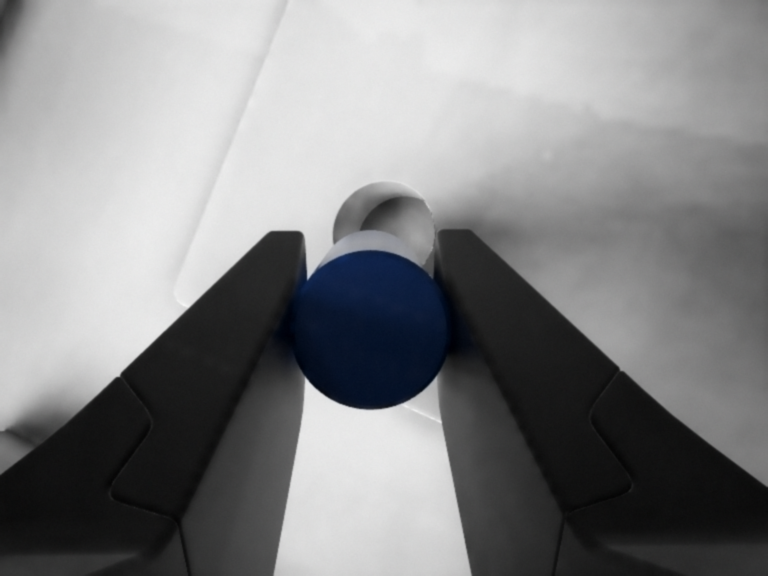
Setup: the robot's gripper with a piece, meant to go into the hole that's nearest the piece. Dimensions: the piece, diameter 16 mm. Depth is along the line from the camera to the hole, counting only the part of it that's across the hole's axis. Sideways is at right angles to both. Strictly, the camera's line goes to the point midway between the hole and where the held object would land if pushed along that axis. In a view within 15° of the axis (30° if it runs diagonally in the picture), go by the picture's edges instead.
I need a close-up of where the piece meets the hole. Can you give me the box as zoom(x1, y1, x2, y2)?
zoom(70, 126, 520, 576)
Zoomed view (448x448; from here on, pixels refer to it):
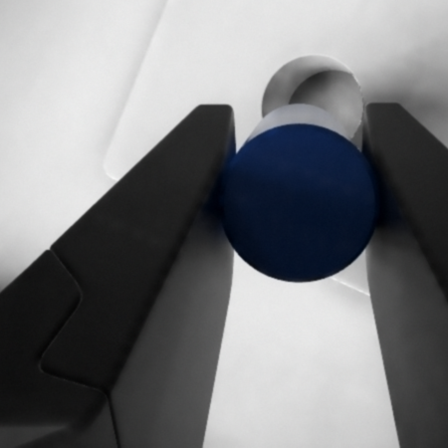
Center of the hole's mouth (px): (311, 106)
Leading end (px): (299, 155)
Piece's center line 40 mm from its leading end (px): (299, 191)
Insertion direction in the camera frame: [0.26, 0.07, 0.96]
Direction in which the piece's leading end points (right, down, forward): [-0.02, -0.11, 0.99]
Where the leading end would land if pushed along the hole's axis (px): (310, 158)
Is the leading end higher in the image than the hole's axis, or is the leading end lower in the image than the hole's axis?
Lower
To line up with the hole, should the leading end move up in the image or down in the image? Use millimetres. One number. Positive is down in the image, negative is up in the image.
-7.8
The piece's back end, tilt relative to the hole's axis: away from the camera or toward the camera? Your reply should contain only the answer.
Toward
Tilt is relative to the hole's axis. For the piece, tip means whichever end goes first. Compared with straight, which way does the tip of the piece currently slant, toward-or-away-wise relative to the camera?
Away from the camera
